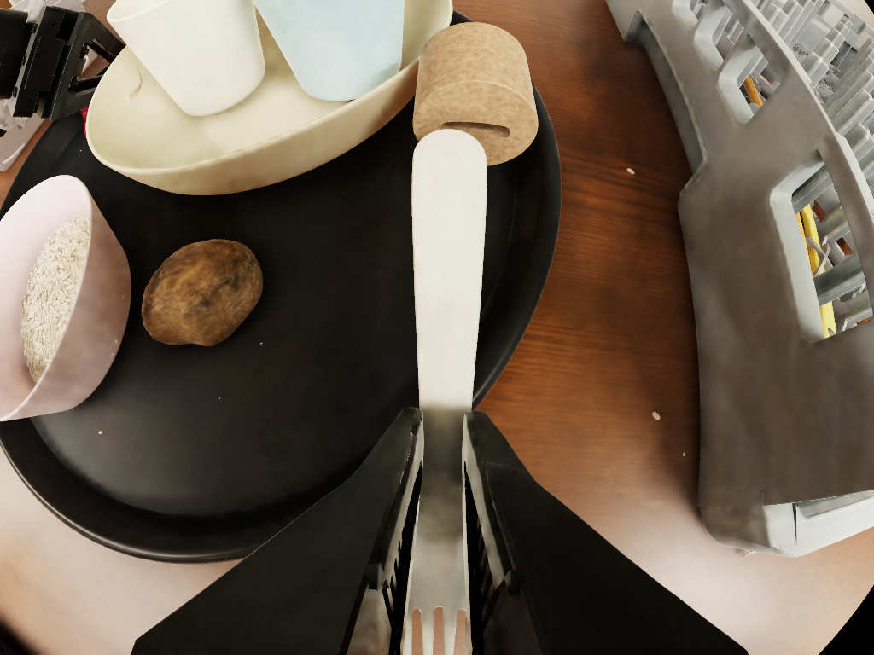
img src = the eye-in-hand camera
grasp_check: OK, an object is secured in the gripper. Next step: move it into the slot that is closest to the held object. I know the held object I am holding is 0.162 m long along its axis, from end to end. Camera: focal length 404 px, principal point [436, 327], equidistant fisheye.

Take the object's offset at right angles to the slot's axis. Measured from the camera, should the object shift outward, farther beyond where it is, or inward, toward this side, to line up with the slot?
Outward
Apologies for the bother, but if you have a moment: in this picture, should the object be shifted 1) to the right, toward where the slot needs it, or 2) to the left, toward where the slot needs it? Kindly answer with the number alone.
1
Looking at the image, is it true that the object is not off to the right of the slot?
Yes
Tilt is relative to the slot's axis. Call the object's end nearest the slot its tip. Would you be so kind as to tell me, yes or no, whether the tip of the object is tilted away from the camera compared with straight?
No
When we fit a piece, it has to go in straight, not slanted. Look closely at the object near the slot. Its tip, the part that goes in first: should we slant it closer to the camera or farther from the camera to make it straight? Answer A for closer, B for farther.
B
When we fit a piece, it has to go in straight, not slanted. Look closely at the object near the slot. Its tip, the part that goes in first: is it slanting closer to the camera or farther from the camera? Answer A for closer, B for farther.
A
